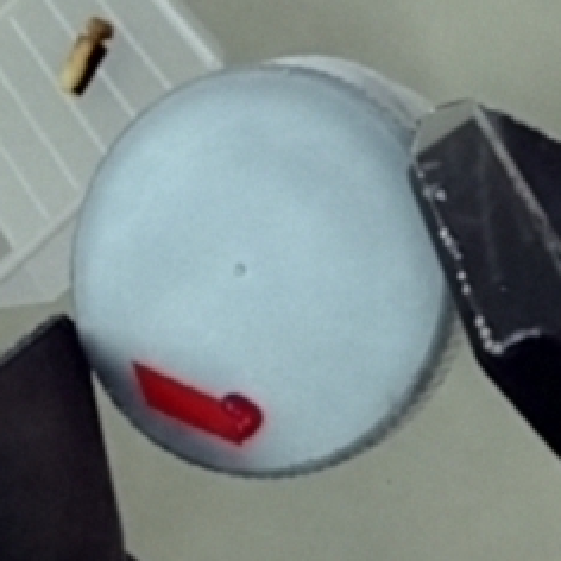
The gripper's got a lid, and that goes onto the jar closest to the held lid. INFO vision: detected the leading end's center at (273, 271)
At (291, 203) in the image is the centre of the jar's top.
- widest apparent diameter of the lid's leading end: 397 px
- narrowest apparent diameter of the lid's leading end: 371 px
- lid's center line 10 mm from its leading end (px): (238, 269)
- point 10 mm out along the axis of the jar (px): (268, 194)
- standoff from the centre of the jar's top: 17 mm
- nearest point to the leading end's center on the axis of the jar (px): (251, 187)

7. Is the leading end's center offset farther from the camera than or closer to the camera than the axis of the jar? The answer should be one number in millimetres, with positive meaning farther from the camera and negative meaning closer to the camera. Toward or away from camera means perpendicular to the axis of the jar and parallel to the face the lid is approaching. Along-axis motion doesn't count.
-6

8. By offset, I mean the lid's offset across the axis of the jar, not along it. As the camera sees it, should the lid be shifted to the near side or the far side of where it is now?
the far side

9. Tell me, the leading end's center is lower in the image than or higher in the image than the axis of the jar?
lower

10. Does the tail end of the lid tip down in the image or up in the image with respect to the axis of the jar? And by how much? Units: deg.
down, 3.3°

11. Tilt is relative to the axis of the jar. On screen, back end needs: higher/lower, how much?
Higher, 3.3°

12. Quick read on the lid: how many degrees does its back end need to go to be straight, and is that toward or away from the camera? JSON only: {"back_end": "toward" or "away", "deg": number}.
{"back_end": "toward", "deg": 4.6}

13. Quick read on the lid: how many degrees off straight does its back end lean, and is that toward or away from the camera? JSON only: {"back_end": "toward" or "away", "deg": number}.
{"back_end": "away", "deg": 4.6}
